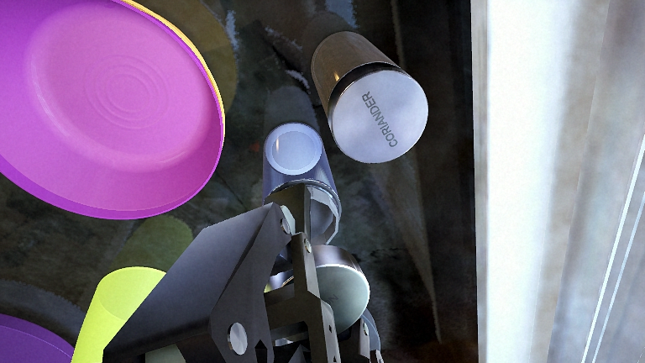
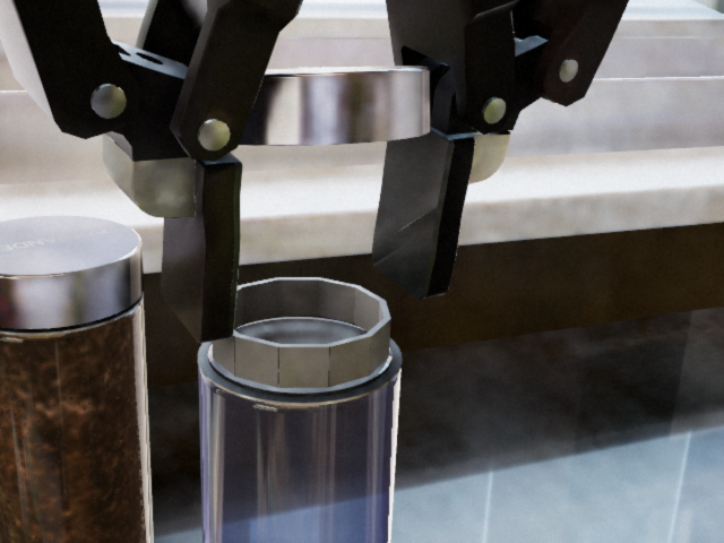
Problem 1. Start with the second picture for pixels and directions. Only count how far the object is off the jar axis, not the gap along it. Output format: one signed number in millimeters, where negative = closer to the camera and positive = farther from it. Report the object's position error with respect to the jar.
1.2
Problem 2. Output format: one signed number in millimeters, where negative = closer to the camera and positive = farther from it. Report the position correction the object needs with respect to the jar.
-1.2
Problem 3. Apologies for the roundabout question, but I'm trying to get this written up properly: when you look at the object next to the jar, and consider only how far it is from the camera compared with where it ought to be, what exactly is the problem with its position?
It's too far from the camera
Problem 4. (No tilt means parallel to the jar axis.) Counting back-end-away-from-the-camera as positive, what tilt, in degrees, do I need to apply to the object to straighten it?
-8 degrees
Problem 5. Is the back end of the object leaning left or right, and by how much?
Left, 4°
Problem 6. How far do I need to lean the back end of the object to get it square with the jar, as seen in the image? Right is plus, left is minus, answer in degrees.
4°
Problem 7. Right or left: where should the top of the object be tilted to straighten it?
right
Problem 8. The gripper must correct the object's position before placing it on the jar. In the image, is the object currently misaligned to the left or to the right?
To the right
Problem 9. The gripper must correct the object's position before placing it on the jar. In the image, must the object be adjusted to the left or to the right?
To the left
